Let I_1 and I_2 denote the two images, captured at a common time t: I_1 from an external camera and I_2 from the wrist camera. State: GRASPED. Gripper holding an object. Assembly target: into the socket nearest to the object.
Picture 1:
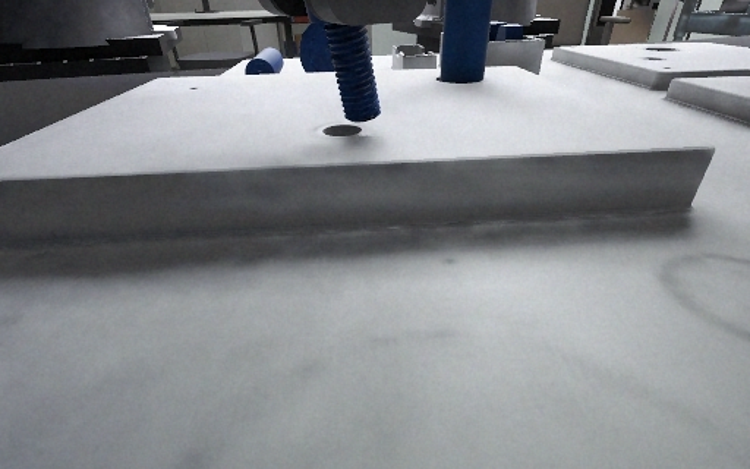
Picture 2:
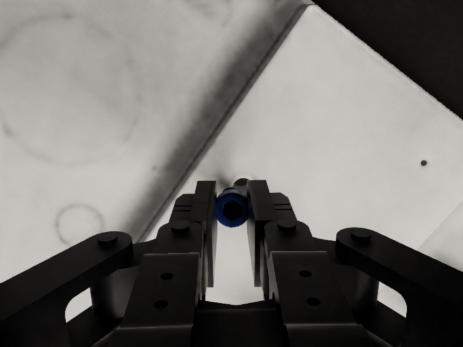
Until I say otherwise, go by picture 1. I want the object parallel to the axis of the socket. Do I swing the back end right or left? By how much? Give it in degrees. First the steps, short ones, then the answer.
Leading end at (362, 115)
10 mm back along its center line: (353, 68)
If it were straight, that would be at (361, 66)
The difference has a component of 7.8 px left
At about 4.83 px/mm, that's 7.8 / 4.83 = 1.6 mm
Its back end leans asin(1.6 / 10) = 9° that way, so its leading end points right
So: right, 9 deg

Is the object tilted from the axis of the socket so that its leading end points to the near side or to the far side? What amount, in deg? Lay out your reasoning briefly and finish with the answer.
Leading end at (362, 115)
10 mm back along its center line: (353, 68)
If it were straight, that would be at (361, 66)
The difference has a component of 1.1 px to the near side
At about 0.75 px/mm, that's 1.1 / 0.75 = 1.5 mm
Its back end leans asin(1.5 / 10) = 9° that way, so its leading end points to the far side
So: far side, 9 deg

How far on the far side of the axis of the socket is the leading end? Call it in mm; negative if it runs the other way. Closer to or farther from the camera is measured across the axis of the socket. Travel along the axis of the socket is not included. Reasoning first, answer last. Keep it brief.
Picture 1: leading end at (362, 115), socket at (341, 129)
Picture 2: leading end at (230, 196), socket at (243, 188)
Let g be the gap along the axis, d the offset away from picture 1's camera, and s the offset to the right in picture 1
s ≈ 5.0 mm
In picture 1 it looks 3.0 mm out along the axis: 0.96 g + 0.28 d - 0.01 s = 3.0
In picture 2 it looks -5.9 mm across the axis (right is positive): 0.69 d - 0.73 s = -5.9
Solving: g = 4.1 mm, d = -3.3 mm
So: -3.3
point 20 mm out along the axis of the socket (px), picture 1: (335, 34)
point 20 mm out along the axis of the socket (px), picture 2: (247, 206)
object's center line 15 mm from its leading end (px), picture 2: (231, 203)
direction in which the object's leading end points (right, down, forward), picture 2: [-0.02, -0.12, 0.99]
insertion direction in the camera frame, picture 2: [-0.05, -0.33, 0.94]
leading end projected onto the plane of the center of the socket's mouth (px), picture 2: (230, 193)
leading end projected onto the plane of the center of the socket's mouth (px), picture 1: (363, 133)
